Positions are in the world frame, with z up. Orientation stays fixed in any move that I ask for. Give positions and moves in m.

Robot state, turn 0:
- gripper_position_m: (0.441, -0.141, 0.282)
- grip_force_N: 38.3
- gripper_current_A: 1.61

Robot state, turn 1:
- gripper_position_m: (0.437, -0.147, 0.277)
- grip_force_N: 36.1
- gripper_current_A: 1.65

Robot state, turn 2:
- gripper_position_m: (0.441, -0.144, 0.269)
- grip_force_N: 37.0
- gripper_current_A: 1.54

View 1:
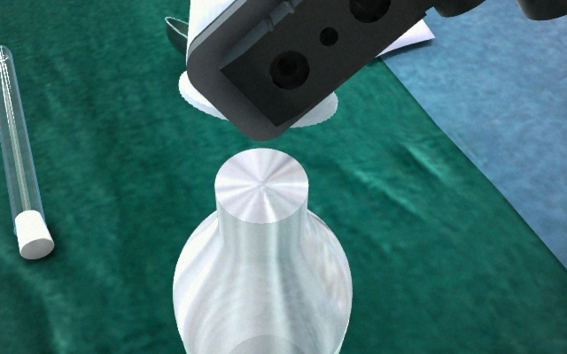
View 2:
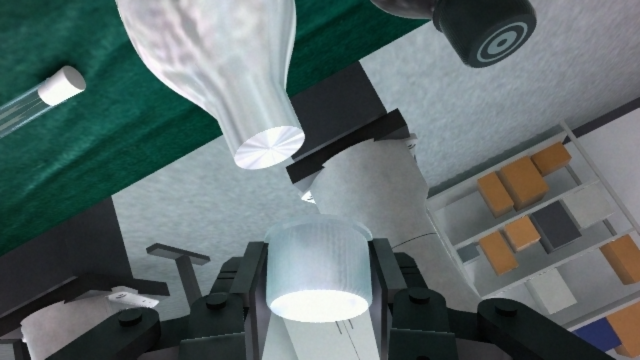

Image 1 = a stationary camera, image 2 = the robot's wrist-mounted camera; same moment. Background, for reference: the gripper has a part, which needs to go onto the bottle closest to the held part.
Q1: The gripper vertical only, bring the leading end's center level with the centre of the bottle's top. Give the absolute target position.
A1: (0.441, -0.144, 0.232)
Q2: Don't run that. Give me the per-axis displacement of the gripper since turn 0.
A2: (0.000, -0.003, -0.013)
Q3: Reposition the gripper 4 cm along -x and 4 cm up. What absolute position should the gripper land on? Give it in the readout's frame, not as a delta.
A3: (0.401, -0.144, 0.309)
